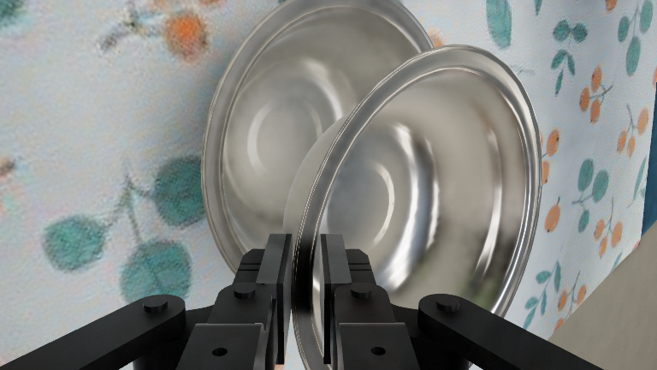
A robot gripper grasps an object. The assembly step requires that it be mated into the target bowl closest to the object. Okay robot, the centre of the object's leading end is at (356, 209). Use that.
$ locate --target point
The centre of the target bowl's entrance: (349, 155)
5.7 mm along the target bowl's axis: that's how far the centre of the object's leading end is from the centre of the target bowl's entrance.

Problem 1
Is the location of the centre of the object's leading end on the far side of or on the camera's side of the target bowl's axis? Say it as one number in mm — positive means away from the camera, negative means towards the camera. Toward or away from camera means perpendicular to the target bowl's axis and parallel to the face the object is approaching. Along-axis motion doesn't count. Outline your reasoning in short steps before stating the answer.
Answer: Leading end at (356, 209), target bowl at (349, 155)
Gap along the axis ≈ 5.7 mm
Pushed straight in, it lands at (347, 206)
Its miss has a component of 13.5 px away from the camera
Scale that way ≈ 1.7 px/mm
Offset = 13.5 / 1.7 = 7.9 mm
Final answer: 7.9

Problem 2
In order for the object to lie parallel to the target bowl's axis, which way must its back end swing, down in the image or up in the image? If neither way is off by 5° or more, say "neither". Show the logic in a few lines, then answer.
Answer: Leading end at (356, 209)
30 mm back along its center line: (412, 229)
If it were straight, that would be at (411, 229)
The difference has a component of 0.1 px up in the image
At about 2.67 px/mm, that's 0.1 / 2.67 = 0.0 mm
Its back end leans asin(0.0 / 30) = 0° that way
Final answer: neither

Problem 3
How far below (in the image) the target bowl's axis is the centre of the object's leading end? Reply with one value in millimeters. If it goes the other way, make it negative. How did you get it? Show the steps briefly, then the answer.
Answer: Leading end at (356, 209), target bowl at (349, 155)
Gap along the axis ≈ 5.7 mm
Pushed straight in, it lands at (347, 206)
Its miss has a component of 48.9 px down in the image
Scale that way ≈ 2.39 px/mm
Offset = 48.9 / 2.39 = 20.5 mm
Final answer: 20.5

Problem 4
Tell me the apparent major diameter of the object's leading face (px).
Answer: 172

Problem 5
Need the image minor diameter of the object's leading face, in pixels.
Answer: 118

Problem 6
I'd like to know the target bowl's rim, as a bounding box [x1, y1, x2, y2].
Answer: [220, 3, 439, 292]

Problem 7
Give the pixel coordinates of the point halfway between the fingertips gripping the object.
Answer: (305, 272)

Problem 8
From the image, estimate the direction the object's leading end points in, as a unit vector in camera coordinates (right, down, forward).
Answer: [-0.65, -0.21, 0.73]

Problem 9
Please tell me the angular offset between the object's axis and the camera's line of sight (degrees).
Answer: 47

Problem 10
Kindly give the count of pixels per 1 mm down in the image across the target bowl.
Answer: 2.4
